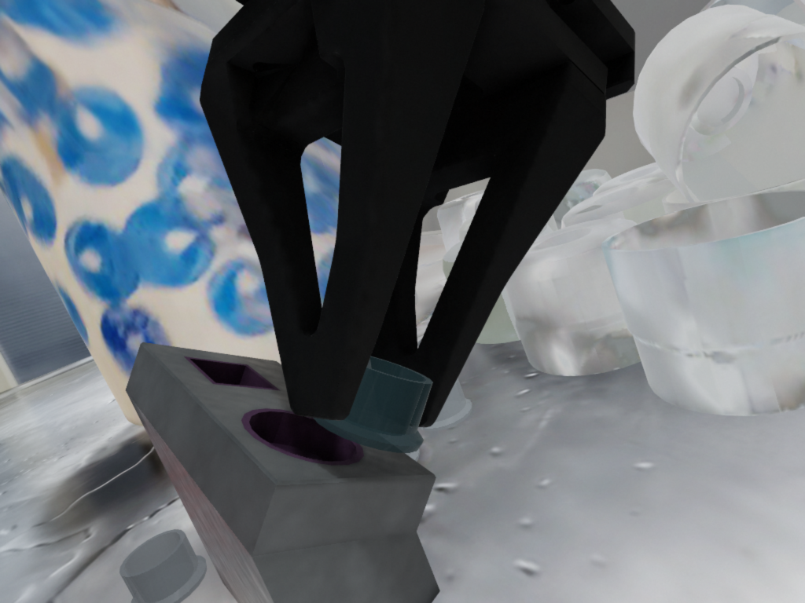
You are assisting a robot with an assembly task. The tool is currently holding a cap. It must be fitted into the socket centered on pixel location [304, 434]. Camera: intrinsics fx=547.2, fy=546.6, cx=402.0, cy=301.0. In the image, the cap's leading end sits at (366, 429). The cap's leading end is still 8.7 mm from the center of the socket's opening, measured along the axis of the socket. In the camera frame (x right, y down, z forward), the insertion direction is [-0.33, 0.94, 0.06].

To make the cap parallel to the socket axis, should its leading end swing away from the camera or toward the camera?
away
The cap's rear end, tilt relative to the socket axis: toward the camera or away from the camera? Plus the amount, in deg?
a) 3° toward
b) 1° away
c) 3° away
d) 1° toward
c
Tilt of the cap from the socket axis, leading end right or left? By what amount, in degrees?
right, 1°
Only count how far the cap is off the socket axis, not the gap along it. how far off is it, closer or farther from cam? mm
closer, 11 mm
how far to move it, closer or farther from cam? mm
farther, 11 mm
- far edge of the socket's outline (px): (312, 419)
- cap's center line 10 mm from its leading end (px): (381, 381)
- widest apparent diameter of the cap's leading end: 116 px
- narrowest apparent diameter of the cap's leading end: 30 px
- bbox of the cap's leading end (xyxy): [310, 408, 420, 453]
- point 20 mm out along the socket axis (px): (334, 348)
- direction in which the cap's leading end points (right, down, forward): [-0.31, 0.95, 0.01]
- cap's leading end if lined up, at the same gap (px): (317, 397)
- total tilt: 3°
